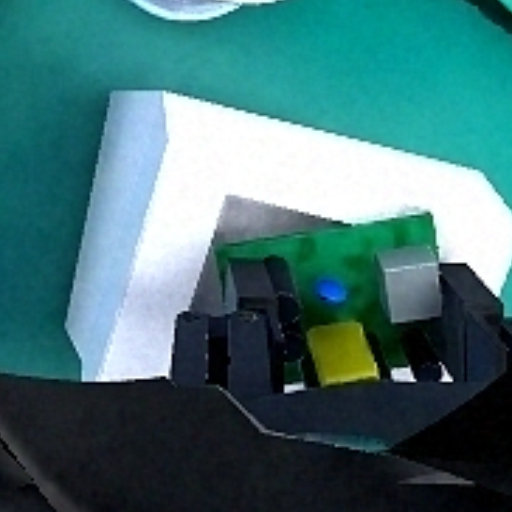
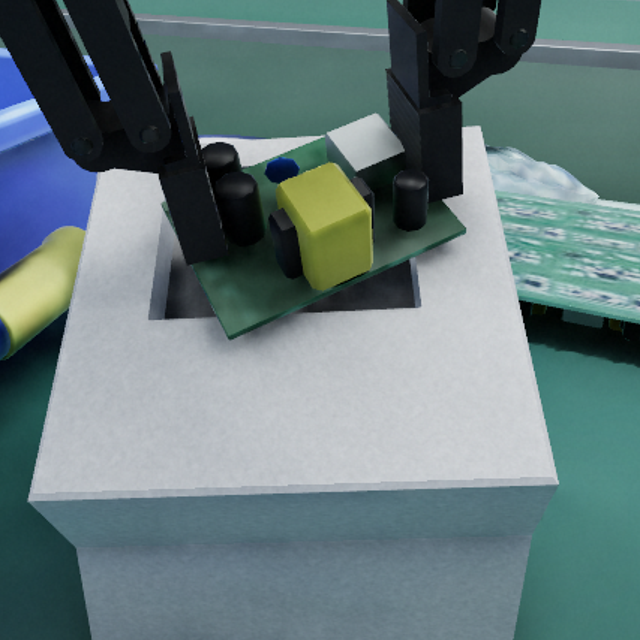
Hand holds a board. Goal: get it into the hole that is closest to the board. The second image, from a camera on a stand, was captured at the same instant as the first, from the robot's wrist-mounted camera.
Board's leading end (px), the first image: [333, 301]
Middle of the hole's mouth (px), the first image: [308, 292]
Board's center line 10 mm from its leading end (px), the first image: [343, 333]
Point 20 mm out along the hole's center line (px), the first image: [329, 358]
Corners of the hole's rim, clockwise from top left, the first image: [226, 193], [440, 245], [386, 387], [179, 338]
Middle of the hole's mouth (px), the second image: [283, 233]
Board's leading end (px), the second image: [308, 219]
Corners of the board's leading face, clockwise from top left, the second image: [161, 207], [372, 121], [467, 233], [229, 341]
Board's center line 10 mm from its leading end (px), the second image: [303, 184]
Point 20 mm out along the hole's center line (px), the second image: [273, 161]
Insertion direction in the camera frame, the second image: [0.08, 0.61, 0.79]
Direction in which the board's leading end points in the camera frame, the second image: [0.10, 0.62, 0.78]
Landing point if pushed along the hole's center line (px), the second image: [309, 228]
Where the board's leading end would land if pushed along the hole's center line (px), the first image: [330, 294]
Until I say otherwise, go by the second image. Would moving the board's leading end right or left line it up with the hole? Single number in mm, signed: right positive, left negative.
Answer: -5.0
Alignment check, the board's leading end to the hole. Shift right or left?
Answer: Left
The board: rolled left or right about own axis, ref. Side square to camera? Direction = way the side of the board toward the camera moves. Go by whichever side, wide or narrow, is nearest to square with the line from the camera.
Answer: Right
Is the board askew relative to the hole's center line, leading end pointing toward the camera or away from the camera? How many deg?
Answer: 1° toward
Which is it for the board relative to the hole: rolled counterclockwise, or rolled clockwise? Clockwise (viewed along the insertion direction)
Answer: Counterclockwise
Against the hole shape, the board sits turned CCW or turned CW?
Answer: CCW
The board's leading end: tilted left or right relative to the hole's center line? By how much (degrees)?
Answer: 1° right
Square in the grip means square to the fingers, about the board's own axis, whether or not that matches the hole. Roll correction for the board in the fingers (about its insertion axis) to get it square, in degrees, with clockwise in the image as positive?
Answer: 11°
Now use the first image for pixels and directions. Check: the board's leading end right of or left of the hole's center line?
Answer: Right
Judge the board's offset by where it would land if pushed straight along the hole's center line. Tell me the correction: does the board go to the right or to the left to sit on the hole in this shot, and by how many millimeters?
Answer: To the left, 4.6 millimeters
